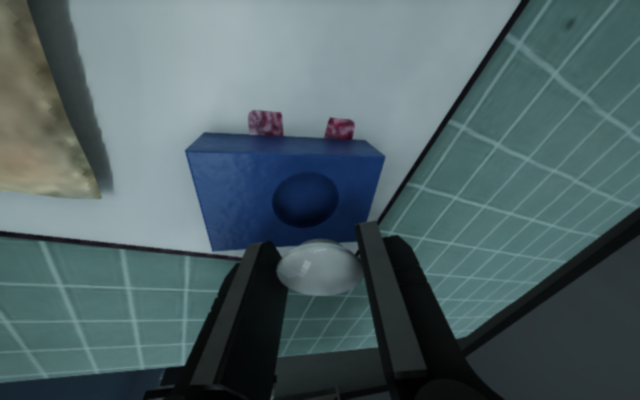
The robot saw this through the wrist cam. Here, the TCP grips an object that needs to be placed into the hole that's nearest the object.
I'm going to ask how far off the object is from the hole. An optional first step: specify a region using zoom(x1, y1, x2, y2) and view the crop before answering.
zoom(230, 150, 390, 310)
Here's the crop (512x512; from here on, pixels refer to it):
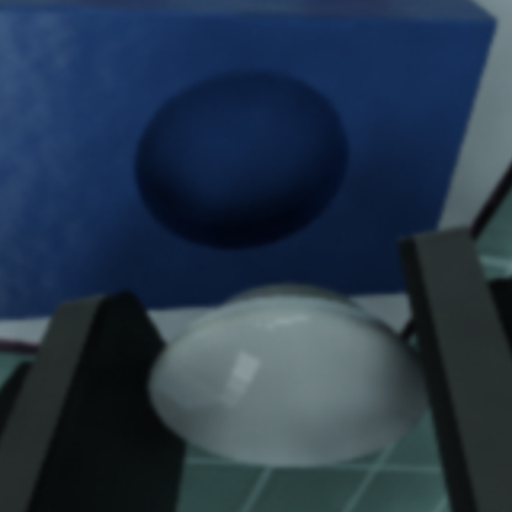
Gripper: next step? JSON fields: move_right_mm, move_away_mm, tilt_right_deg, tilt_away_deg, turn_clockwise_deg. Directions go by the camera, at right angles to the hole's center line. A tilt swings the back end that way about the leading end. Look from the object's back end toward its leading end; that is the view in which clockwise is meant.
{"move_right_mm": -0.5, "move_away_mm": -0.2, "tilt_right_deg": 12, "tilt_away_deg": -4, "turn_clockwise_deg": 0}
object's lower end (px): (290, 338)
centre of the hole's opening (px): (244, 167)
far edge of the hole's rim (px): (264, 245)
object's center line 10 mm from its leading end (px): (289, 422)
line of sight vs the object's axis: 55°
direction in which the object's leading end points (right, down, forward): [0.01, -0.64, 0.77]
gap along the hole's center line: 34.8 mm
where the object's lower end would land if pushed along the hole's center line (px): (248, 168)
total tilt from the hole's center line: 13°
